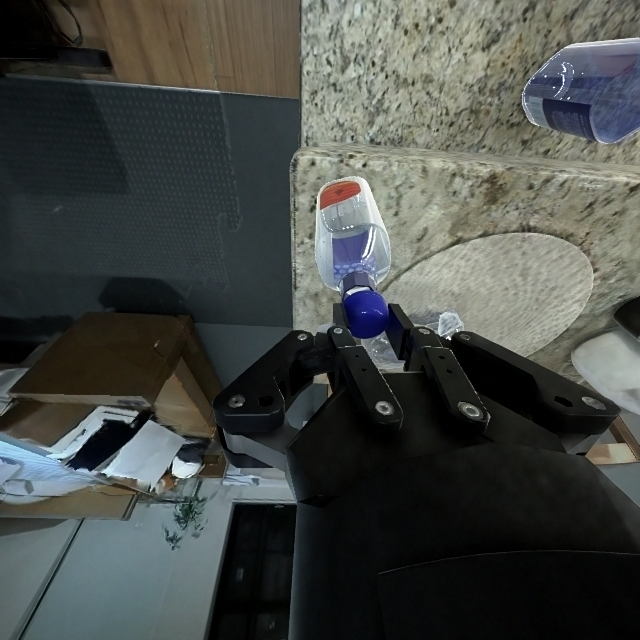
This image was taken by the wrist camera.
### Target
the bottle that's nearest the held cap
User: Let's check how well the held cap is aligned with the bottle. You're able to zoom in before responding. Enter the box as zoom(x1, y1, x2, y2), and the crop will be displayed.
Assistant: zoom(310, 250, 410, 350)
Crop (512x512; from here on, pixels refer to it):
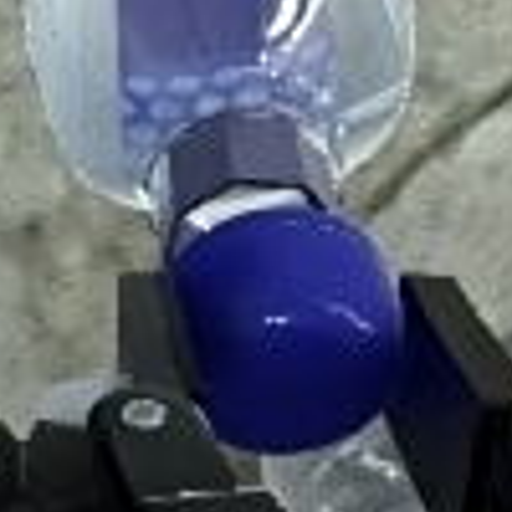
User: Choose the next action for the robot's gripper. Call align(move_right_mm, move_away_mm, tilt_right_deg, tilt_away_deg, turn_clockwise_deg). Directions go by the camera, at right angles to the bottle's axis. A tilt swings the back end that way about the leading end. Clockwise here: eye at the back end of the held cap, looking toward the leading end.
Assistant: align(-1.9, -0.1, -1, 0, 0)
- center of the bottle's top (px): (251, 249)
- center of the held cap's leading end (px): (271, 286)
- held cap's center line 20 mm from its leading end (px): (291, 392)
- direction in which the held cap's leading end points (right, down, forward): [-0.01, -0.72, 0.70]
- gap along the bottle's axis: 8 mm
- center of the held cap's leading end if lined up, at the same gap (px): (257, 288)
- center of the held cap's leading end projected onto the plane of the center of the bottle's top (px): (264, 247)
